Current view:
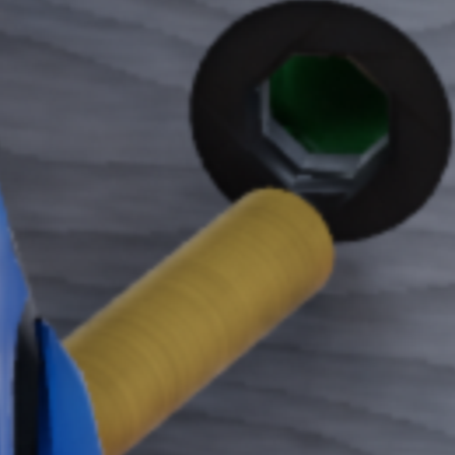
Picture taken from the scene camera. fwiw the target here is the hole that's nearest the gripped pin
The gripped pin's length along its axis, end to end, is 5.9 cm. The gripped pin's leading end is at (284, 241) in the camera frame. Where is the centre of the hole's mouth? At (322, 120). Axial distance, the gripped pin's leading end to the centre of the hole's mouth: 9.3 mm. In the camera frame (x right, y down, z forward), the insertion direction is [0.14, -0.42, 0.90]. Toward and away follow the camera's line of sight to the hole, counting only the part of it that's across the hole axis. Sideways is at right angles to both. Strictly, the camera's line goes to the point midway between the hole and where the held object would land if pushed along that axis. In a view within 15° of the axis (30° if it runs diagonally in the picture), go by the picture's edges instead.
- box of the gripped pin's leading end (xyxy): [230, 185, 337, 296]
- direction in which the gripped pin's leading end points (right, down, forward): [0.38, -0.37, 0.84]
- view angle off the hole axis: 27°
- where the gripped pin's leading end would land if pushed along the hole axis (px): (313, 183)
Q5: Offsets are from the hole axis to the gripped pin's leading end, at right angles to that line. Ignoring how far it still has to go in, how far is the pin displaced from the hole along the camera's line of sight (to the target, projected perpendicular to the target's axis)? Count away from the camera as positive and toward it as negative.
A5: +5 mm
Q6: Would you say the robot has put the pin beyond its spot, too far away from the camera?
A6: Yes
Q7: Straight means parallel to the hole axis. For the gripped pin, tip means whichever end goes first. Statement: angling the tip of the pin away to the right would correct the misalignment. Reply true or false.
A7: false
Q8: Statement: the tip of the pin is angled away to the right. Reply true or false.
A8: true
